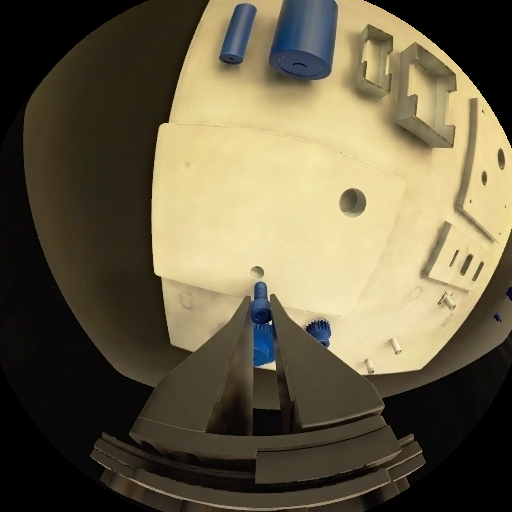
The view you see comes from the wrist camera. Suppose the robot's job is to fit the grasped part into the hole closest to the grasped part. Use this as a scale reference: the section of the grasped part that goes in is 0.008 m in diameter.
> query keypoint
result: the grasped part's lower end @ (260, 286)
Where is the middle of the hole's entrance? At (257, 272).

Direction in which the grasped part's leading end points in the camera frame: [0.01, -0.43, 0.90]
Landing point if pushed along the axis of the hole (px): (261, 284)
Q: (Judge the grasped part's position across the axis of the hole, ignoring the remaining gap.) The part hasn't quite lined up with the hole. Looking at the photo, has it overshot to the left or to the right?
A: It has overshot to the right.
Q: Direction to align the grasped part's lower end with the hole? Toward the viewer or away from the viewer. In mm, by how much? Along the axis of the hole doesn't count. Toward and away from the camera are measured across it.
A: Toward, 8.3 mm
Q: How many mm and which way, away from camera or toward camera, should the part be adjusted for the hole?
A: 8.3 mm toward the camera.
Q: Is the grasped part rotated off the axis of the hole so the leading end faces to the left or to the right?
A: Left
